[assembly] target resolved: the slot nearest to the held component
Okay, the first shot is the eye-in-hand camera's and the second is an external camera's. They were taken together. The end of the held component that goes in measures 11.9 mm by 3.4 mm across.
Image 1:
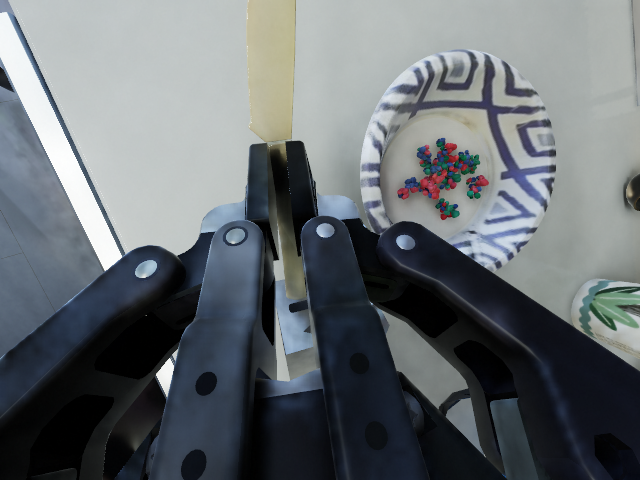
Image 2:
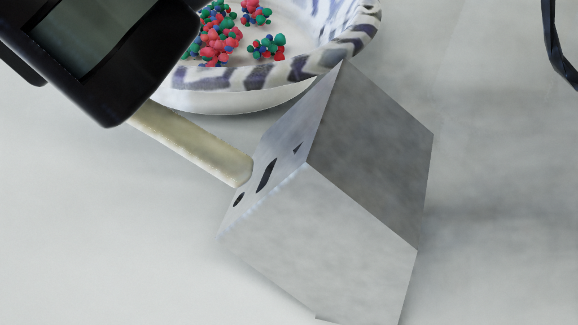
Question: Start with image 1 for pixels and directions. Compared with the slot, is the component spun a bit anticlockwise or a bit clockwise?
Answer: clockwise
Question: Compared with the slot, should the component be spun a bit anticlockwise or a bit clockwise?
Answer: anticlockwise
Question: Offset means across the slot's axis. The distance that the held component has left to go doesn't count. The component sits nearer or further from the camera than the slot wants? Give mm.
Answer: Further, 2.7 mm.
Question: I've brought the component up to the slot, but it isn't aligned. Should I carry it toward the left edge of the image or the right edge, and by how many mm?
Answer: The right edge, 2.0 mm
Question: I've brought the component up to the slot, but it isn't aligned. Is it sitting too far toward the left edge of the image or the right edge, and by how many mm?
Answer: The left edge, 2.0 mm
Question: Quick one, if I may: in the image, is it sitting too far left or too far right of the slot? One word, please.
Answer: left
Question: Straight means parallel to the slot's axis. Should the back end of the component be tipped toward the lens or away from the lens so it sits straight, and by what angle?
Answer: Toward the lens, 9°
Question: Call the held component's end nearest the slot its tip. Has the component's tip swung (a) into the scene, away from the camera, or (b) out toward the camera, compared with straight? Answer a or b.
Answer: b
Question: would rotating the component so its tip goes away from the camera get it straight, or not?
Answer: yes
